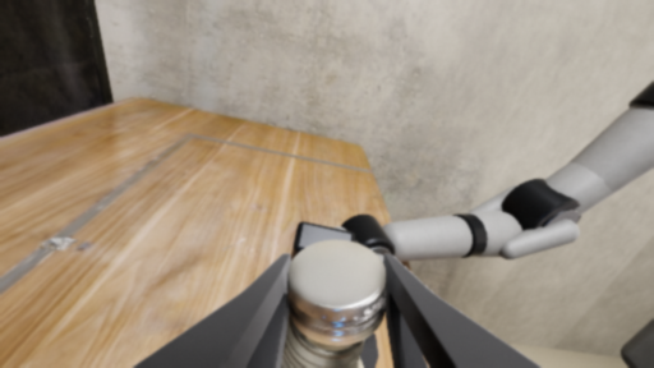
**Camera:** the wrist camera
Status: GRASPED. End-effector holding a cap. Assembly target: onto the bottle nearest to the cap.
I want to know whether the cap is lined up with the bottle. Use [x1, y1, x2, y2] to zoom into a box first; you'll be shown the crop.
[240, 188, 420, 368]
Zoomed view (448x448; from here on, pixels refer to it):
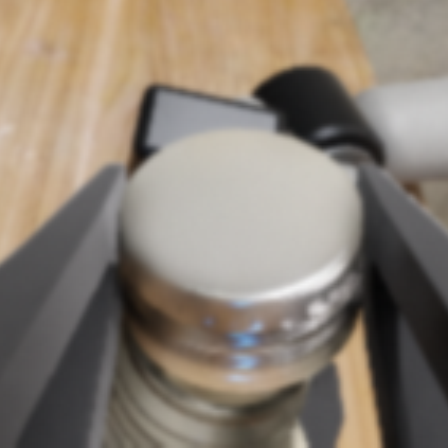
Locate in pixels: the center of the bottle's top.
x=222, y=318
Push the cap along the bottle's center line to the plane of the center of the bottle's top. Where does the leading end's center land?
x=225, y=322
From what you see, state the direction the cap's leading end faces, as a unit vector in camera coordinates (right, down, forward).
[0.01, 0.90, 0.43]
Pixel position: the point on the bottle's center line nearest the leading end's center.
x=236, y=277
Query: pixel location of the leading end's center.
x=240, y=280
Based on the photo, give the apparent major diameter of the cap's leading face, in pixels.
240 px
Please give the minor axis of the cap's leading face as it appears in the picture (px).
194 px
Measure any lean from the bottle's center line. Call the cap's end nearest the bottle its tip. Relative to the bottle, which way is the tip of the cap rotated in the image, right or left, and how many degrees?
Right, 14 degrees
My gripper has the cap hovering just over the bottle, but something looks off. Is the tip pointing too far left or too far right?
Too far right.
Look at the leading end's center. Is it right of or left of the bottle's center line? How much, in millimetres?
right, 0.8 mm
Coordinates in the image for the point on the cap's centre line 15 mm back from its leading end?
x=240, y=209
